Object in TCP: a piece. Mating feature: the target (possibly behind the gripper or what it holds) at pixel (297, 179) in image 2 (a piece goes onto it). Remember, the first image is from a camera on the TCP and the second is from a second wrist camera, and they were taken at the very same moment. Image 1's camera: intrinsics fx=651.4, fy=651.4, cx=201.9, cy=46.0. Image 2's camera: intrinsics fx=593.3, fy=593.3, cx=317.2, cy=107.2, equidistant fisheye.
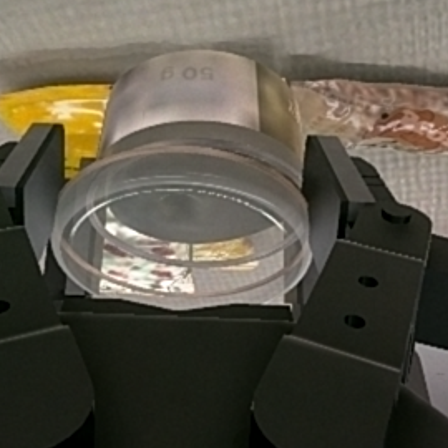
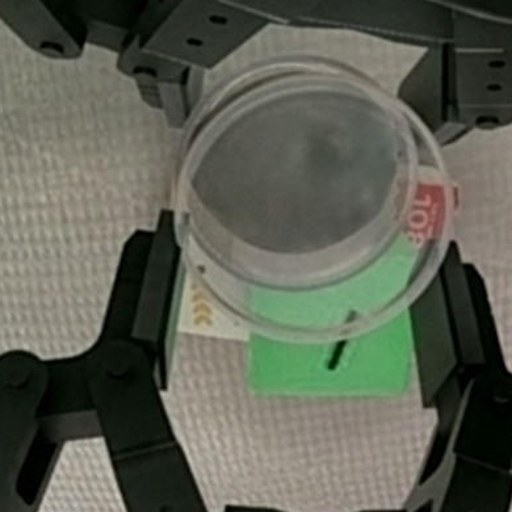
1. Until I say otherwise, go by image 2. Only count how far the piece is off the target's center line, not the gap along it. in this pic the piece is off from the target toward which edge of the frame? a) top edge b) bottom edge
b
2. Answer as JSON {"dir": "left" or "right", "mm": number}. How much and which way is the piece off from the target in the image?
{"dir": "right", "mm": 3.4}
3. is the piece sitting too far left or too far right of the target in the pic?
too far right
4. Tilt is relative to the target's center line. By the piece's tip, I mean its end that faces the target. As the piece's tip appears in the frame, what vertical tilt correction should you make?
Tip tilted down
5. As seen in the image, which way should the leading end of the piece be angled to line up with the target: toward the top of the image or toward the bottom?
bottom
